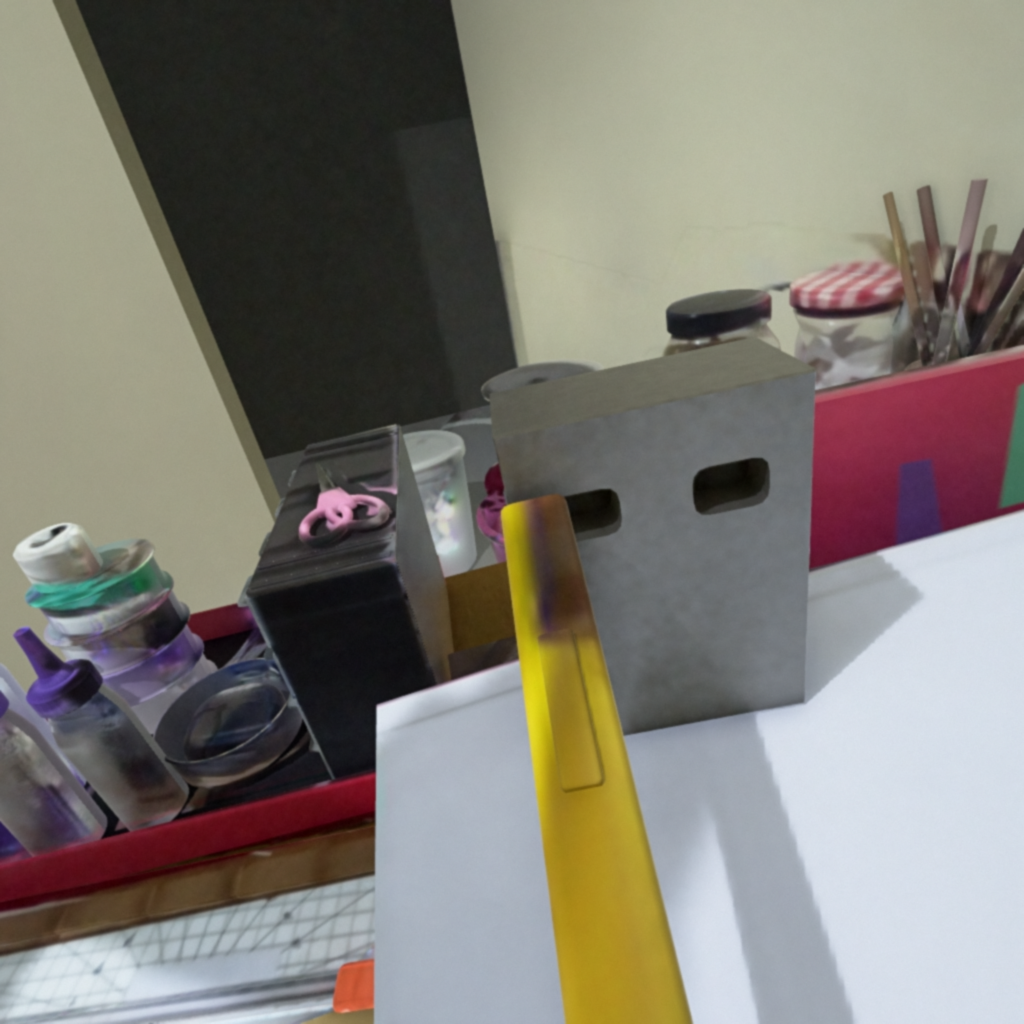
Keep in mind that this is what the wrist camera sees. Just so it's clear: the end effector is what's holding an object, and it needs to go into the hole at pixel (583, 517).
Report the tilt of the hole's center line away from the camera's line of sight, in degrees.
29.8
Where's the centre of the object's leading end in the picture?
x=533, y=507
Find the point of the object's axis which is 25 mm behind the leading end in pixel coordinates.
x=551, y=602
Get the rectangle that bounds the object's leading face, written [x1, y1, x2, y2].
[502, 489, 564, 524]
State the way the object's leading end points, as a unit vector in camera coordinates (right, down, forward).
[-0.10, -0.69, 0.72]
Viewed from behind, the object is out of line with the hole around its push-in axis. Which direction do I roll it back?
Clockwise
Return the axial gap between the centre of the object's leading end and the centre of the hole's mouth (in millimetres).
7
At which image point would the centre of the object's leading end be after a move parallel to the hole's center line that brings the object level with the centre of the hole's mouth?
x=531, y=493
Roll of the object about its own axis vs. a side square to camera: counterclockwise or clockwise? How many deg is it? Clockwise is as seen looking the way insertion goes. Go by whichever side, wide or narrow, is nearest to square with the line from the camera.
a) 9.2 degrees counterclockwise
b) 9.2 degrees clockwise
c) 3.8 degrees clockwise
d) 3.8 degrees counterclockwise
d
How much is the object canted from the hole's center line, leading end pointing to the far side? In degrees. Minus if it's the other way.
-16.1
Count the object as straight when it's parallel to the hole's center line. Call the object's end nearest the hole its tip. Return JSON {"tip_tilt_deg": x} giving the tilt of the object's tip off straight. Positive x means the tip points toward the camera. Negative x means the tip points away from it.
{"tip_tilt_deg": 16.1}
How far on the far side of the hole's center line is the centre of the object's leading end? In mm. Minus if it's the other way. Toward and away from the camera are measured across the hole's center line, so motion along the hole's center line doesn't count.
-9
